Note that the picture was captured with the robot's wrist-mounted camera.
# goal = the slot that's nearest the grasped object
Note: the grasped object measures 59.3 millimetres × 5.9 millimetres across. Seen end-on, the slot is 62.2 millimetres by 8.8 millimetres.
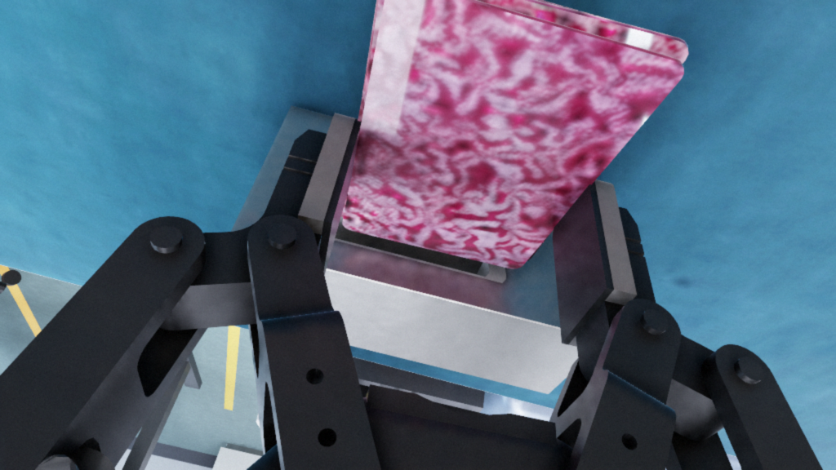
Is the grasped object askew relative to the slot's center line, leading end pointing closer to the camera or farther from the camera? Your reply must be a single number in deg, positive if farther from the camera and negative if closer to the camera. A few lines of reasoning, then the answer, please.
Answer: If it were straight, the grasped object would be seen about 37° from end-on
It's seen about 32° from end-on
Its back end leans 37 - 32 = 5° closer to the camera, so its leading end points farther from the camera
Final answer: 5
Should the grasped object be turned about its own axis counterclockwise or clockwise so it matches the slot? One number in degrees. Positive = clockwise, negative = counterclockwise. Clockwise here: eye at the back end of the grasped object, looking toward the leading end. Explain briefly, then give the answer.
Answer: Across its leading end, its midline runs from [346, 222] to [516, 261]
Matched to the slot, that would run from [347, 219] to [516, 265]
So it's rolled about 2° counterclockwise
Final answer: 2
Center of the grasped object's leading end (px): [432, 242]
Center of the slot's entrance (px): [395, 242]
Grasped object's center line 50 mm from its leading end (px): [480, 141]
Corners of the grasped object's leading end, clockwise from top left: [348, 214], [517, 253], [516, 270], [344, 230]
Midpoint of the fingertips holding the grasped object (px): [464, 182]
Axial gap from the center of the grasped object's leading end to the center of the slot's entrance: 4.7 mm
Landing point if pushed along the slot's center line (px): [429, 250]
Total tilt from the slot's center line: 6 deg
